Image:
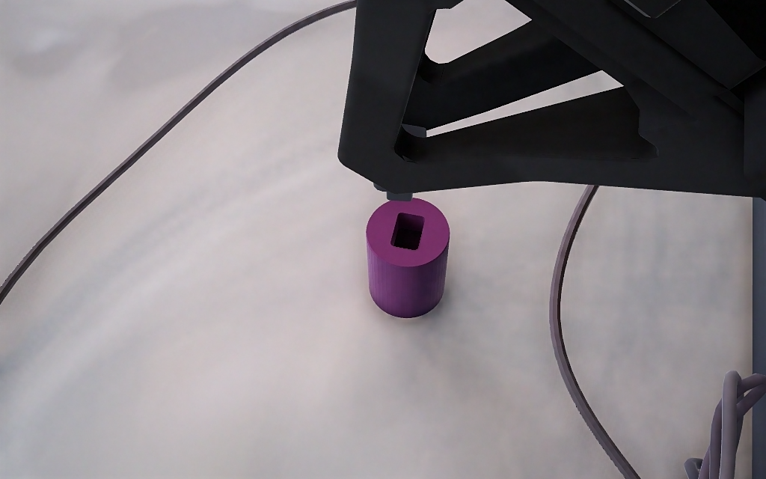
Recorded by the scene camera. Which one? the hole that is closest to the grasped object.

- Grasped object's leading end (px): (400, 184)
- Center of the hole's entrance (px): (407, 231)
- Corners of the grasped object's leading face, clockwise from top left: (389, 167), (415, 169), (412, 201), (386, 200)
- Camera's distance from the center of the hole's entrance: 19.1 cm
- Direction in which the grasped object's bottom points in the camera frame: [0.02, 0.55, 0.84]
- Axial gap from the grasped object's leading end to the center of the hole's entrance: 24 mm
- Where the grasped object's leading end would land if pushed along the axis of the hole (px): (400, 244)

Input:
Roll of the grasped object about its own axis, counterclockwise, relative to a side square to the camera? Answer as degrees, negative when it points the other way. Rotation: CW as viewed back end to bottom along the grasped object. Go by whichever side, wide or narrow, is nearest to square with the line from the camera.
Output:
-5.3

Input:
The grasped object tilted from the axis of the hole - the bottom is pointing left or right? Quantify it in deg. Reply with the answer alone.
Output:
Right, 0.5°

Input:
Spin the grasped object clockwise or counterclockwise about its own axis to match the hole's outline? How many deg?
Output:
Clockwise, 7.3°

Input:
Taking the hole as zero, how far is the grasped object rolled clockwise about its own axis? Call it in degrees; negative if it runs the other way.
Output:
-7.3

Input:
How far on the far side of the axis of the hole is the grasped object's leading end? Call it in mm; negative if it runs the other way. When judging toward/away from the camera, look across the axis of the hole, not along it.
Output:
-4
